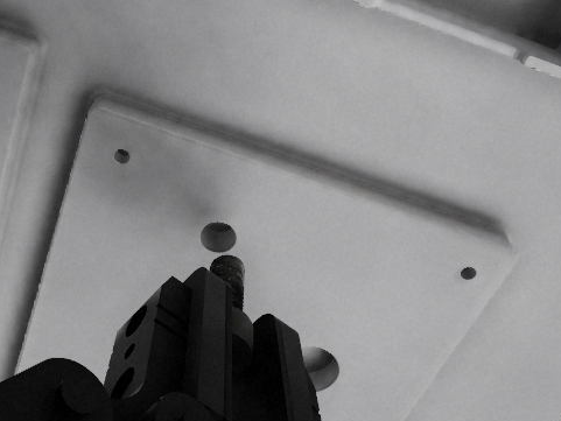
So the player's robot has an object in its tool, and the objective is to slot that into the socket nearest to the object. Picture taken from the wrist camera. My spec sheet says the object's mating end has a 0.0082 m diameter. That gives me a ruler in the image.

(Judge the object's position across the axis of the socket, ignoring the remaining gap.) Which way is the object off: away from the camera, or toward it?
away
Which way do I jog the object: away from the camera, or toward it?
toward
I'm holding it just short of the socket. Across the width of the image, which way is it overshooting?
To the right.
